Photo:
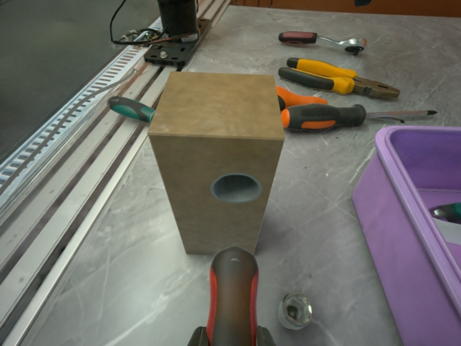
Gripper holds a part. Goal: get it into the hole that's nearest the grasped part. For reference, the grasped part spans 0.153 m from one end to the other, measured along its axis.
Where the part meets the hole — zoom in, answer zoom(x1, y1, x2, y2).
zoom(150, 126, 370, 346)
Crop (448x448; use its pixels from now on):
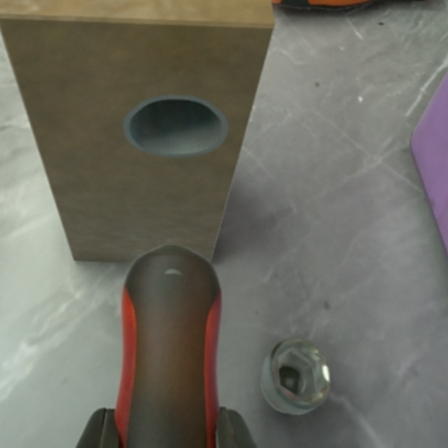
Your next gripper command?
Tilt the part's tail end 11.6° to the near side, pivoting on its leading end. Shift the part 0.0025 m to the near side. Then slide it straight in.
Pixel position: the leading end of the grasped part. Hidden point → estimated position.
(173,248)
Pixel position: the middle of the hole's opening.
(176,129)
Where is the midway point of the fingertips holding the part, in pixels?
(166,443)
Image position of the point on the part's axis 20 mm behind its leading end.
(169,357)
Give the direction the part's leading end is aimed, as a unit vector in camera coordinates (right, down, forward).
[0.05, -0.88, 0.47]
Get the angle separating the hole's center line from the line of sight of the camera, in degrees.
54.3
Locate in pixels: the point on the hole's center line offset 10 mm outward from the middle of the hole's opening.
(175,164)
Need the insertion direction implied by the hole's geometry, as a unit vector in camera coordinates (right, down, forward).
[0.03, -0.77, 0.64]
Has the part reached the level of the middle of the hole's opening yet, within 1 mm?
No
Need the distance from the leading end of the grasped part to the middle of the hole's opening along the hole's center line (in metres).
0.0289
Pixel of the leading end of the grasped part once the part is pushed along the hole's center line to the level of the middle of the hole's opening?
(175,135)
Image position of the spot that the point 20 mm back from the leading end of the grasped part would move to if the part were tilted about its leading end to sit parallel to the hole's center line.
(172,355)
